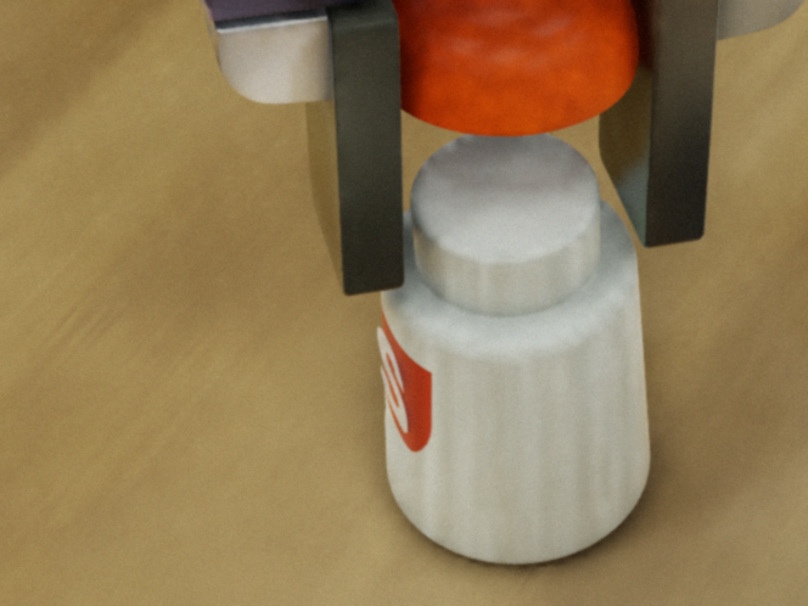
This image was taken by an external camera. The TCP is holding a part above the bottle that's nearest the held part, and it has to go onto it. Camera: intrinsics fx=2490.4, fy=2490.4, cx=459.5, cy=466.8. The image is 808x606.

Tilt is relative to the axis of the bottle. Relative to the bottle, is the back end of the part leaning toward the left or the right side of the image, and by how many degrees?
Toward the right side, 2 degrees
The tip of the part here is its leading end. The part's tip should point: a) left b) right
b
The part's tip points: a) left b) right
a
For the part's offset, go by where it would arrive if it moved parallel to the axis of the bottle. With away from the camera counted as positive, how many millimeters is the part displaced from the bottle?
4.8 mm
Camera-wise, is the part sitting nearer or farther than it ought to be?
farther
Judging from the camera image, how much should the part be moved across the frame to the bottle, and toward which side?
0.8 mm toward the left
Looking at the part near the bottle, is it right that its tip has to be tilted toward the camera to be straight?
No
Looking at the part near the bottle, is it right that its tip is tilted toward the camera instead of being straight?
Yes
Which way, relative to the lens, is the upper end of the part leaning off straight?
Away from the lens
